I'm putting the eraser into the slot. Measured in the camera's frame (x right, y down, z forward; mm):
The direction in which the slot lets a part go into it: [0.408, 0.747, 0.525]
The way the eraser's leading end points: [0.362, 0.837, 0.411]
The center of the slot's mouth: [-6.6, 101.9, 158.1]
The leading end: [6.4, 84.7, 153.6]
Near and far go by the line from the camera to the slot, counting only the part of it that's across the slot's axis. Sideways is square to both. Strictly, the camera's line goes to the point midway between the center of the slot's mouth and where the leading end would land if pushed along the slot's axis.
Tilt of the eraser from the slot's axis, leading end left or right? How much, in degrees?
Left, 8°
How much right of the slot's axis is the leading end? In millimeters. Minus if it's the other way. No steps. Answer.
18
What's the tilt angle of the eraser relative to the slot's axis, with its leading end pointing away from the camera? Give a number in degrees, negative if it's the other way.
-4
